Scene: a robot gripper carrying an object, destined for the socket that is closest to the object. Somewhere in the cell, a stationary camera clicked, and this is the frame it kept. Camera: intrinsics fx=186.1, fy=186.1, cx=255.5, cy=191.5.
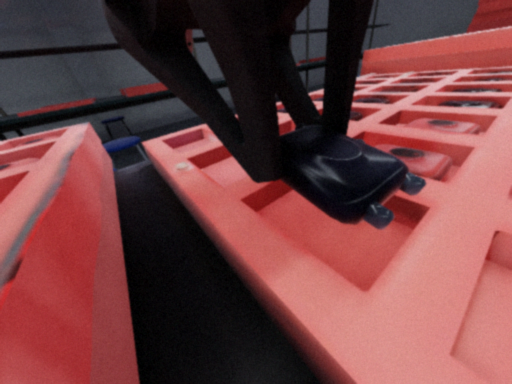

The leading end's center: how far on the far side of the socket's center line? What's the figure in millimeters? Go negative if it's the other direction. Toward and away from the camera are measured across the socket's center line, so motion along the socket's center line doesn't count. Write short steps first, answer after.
Leading end at (325,173), socket at (323,203)
Gap along the axis ≈ 17.7 mm
Pushed straight in, it lands at (322,210)
Its miss has a component of 6.8 px to the near side
Scale that way ≈ 1.48 px/mm
Offset = 6.8 / 1.48 = 4.6 mm
So: -4.6
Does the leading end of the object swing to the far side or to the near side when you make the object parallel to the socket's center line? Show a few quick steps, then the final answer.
If it were straight, the object would be seen about 61° from end-on
It's seen about 56° from end-on
Its top leans 61 - 56 = 5° to the near side, so its leading end points to the far side
So: near side
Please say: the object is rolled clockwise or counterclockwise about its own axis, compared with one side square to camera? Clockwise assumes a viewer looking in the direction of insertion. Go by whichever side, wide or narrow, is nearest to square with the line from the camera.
clockwise
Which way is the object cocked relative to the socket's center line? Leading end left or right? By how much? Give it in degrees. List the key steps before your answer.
Leading end at (325,173)
10 mm back along its center line: (334,148)
If it were straight, that would be at (327,146)
The difference has a component of 6.8 px right
At about 3.26 px/mm, that's 6.8 / 3.26 = 2.1 mm
Its top leans asin(2.1 / 10) = 12° that way, so its leading end points left
So: left, 12°
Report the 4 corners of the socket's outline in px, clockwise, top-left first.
(238,200), (304,164), (432,207), (365,295)
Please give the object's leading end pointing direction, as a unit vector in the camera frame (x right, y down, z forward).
[-0.03, 0.73, 0.68]
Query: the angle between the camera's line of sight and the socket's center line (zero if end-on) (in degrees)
52°
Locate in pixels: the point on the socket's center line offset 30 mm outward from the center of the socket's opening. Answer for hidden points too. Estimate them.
(328,135)
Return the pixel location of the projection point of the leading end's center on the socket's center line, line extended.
(326,167)
